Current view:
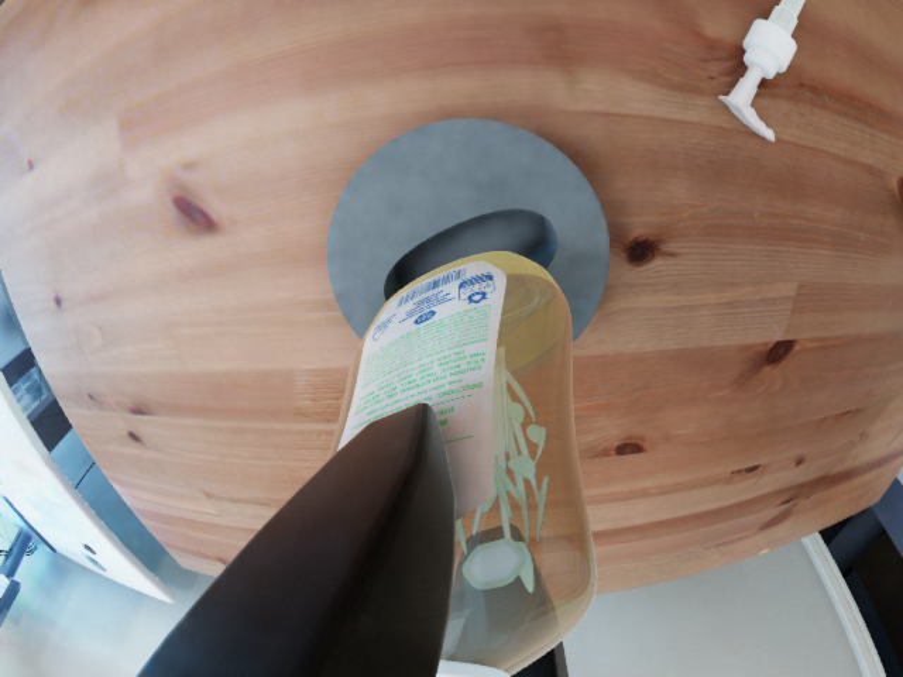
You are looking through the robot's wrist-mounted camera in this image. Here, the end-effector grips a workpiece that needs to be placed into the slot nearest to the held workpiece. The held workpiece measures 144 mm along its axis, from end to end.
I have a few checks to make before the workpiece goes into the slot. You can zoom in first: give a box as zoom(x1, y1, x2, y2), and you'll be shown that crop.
zoom(280, 180, 630, 530)
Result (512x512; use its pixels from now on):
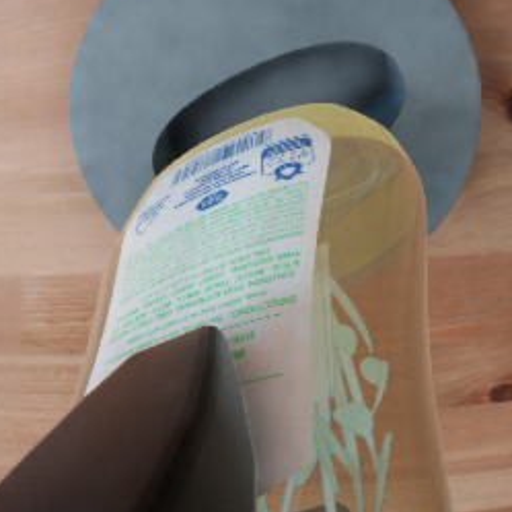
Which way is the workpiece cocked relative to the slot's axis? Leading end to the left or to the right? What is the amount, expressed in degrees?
1° right
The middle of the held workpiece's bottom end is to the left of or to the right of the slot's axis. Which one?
left
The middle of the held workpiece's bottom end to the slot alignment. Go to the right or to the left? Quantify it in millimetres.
4.1 mm right
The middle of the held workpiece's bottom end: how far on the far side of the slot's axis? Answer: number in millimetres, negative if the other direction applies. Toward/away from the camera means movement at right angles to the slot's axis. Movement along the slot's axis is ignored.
11.0
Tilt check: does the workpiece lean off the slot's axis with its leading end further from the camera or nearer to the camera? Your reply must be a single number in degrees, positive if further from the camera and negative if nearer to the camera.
-1
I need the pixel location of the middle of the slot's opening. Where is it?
(276, 128)
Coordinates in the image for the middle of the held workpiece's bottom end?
(260, 184)
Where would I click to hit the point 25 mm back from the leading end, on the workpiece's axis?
(257, 230)
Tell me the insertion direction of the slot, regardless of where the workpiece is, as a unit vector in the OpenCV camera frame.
[0.03, -0.49, 0.87]
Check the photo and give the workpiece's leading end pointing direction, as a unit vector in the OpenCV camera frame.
[0.04, -0.50, 0.86]
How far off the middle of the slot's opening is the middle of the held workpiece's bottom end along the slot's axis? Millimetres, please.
14.3 mm
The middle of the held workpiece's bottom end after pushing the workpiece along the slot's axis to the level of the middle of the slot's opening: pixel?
(261, 163)
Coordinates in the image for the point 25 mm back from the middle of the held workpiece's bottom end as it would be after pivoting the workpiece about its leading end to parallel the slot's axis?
(258, 229)
